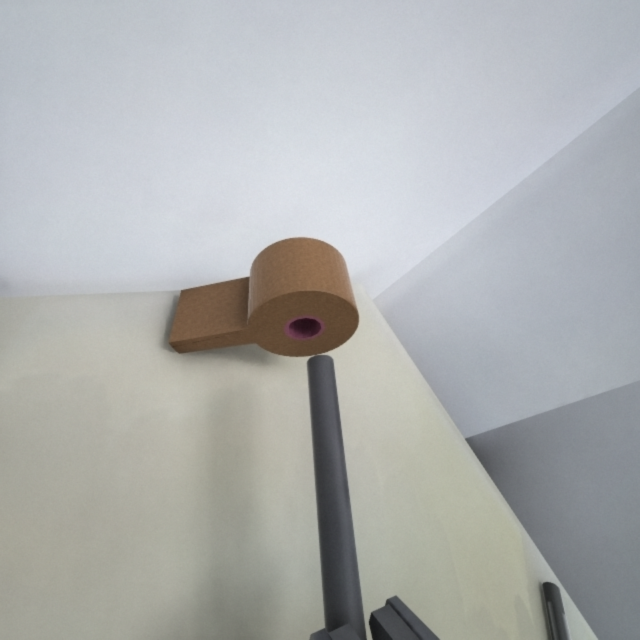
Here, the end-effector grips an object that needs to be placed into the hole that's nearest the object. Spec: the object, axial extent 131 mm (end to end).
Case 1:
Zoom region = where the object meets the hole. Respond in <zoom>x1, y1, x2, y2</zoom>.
<zoom>220, 240, 420, 440</zoom>
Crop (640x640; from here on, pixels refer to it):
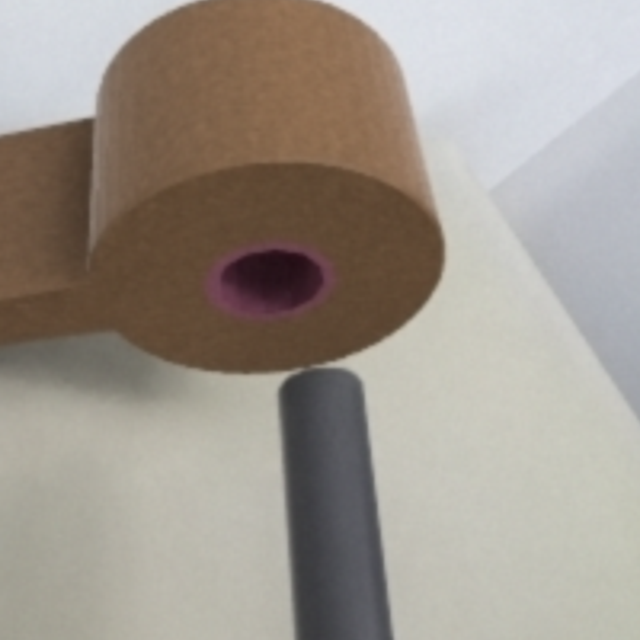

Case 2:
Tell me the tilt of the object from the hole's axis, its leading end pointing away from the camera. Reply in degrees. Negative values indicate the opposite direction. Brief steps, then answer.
If it were straight, the object would be seen about 60° from end-on
It's seen about 67° from end-on
Its tail end leans 67 - 60 = 7° away from the camera, so its leading end points toward the camera
Answer: -7

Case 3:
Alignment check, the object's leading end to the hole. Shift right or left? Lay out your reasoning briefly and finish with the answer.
Leading end at [319, 379], hole at [270, 283]
Gap along the axis ≈ 19.8 mm
Pushed straight in, it lands at [304, 256]
Its miss has a component of 36.2 px right
Scale that way ≈ 7.03 px/mm
Offset = 36.2 / 7.03 = 5.1 mm
Answer: left

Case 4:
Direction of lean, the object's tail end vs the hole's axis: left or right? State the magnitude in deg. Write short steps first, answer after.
Leading end at [319, 379]
20 mm back along its center line: [334, 538]
If it were straight, that would be at [339, 530]
The difference has a component of 4.8 px left
At about 8.65 px/mm, that's 4.8 / 8.65 = 0.6 mm
Its tail end leans asin(0.6 / 20) = 2° that way, so its leading end points right
Answer: left, 2°

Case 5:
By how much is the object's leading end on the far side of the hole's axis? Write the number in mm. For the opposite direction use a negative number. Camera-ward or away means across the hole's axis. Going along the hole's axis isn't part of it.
-5.3

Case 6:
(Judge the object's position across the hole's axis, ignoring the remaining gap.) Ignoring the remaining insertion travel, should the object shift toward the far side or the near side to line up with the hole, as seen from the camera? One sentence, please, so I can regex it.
It should shift toward the far side.
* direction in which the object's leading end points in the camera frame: [-0.09, -0.86, 0.50]
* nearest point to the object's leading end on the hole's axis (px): [282, 404]
